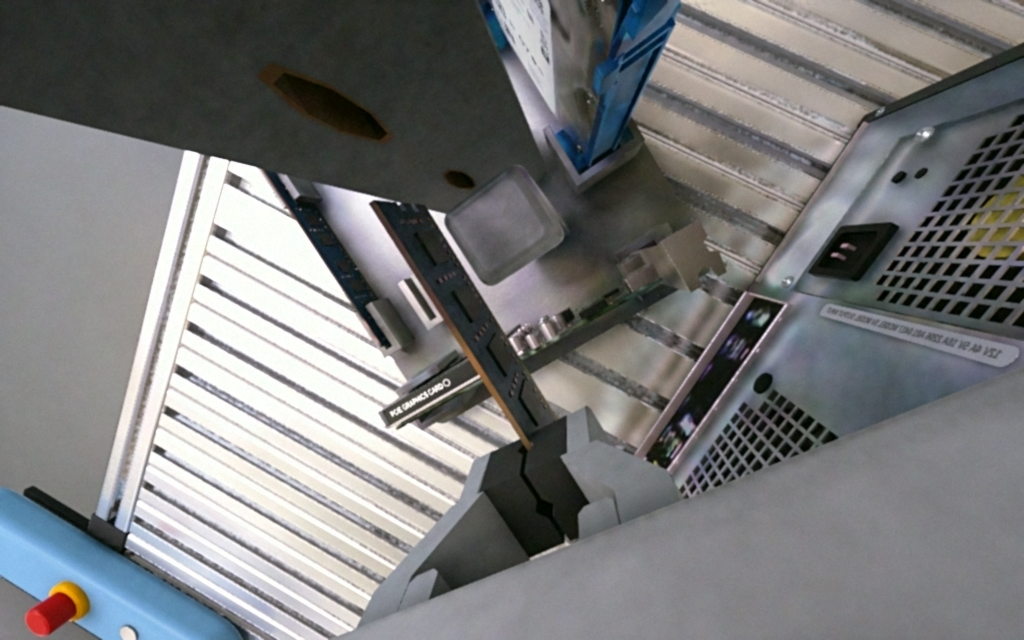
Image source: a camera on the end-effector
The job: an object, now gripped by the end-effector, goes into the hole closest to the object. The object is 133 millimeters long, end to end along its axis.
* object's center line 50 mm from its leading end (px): (512, 381)
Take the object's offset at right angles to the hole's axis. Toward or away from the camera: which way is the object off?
Away from the camera
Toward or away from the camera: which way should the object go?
Toward the camera
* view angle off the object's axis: 77.2°
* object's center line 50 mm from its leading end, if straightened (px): (516, 384)
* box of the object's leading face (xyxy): [368, 199, 425, 207]
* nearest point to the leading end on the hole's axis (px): (387, 184)
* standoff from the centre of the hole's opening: 15.7 mm
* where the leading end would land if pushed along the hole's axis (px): (363, 145)
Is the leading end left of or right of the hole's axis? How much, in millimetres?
right, 0.3 mm
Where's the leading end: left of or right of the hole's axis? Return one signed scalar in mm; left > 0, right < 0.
-0.3
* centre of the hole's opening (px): (341, 114)
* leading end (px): (401, 204)
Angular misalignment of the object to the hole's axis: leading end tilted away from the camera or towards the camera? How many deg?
towards, 5.0°
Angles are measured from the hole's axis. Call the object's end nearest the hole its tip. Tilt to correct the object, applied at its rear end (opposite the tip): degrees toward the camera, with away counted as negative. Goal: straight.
5.0°
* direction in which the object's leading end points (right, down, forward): [-0.52, -0.84, -0.15]
